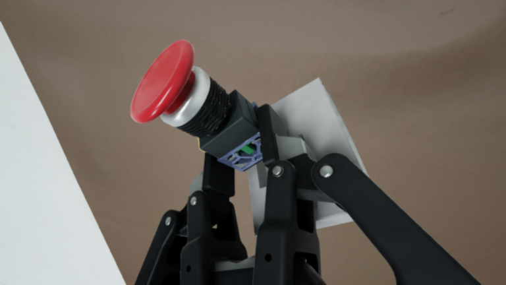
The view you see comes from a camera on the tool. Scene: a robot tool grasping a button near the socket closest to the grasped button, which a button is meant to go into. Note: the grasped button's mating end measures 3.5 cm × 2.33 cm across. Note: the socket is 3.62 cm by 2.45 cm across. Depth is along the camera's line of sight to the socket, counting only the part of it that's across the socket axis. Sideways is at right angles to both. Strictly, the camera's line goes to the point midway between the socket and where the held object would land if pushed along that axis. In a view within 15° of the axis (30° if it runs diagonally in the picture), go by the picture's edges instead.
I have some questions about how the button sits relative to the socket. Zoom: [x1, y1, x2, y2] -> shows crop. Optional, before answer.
[80, 0, 360, 280]
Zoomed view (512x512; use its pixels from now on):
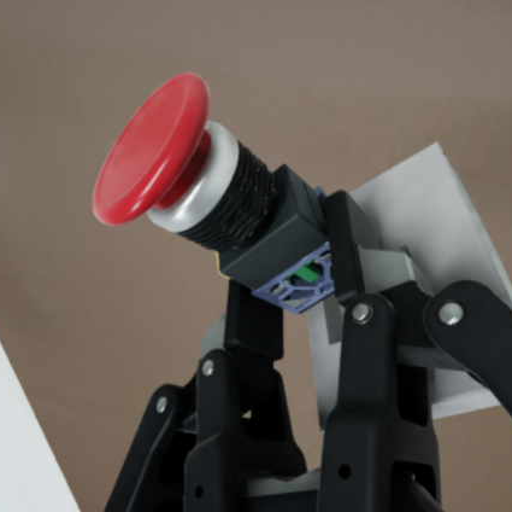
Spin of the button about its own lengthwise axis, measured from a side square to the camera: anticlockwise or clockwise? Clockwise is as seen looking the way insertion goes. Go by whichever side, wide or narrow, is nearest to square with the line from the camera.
clockwise
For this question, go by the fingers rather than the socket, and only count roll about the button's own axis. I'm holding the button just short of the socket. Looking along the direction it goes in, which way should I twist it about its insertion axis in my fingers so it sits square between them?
Clockwise
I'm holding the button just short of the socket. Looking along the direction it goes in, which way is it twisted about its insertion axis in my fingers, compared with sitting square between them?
Counterclockwise
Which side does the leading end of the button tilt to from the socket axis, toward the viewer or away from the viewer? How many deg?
toward, 0.3 degrees
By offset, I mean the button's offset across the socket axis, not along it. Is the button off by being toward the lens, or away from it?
Away from the lens, 19.9 mm.
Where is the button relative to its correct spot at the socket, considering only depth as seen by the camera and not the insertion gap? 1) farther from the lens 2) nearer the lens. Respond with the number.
1
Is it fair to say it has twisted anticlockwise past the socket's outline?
Yes
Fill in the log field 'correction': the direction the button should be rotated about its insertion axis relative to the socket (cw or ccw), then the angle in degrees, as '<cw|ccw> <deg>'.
cw 8.3
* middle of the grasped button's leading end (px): (329, 269)
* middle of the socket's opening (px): (367, 295)
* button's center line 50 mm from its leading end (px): (228, 201)
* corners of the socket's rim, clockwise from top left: (320, 284), (406, 243), (427, 309), (329, 345)
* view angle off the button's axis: 42.6 degrees
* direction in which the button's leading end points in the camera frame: [0.59, 0.39, 0.71]
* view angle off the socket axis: 34.9 degrees
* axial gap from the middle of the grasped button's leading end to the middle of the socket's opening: 0.0014 m
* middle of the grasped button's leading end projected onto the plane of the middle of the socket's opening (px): (331, 270)
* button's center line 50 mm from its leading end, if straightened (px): (228, 202)
